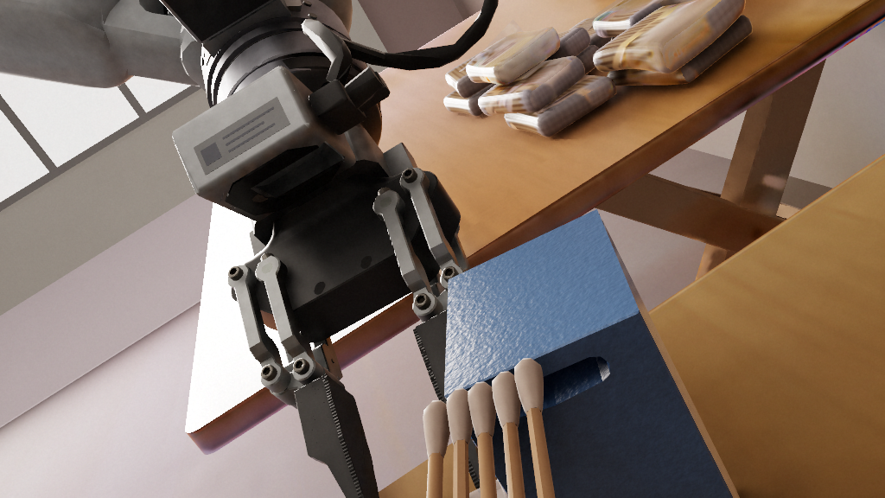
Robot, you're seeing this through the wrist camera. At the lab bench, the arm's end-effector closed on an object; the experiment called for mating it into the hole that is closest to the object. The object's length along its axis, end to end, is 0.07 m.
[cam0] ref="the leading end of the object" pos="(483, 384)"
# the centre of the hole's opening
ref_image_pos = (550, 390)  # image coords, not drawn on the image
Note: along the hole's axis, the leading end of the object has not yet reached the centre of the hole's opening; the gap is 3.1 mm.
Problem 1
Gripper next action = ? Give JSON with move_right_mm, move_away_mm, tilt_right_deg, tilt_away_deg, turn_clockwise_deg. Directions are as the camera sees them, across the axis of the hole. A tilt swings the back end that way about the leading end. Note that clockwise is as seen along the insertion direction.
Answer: {"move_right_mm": 10.9, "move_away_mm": 4.7, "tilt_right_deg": 0, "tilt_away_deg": 0, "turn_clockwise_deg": 0}
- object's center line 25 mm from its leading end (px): (489, 487)
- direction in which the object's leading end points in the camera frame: [0.02, -0.41, 0.91]
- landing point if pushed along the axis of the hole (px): (483, 373)
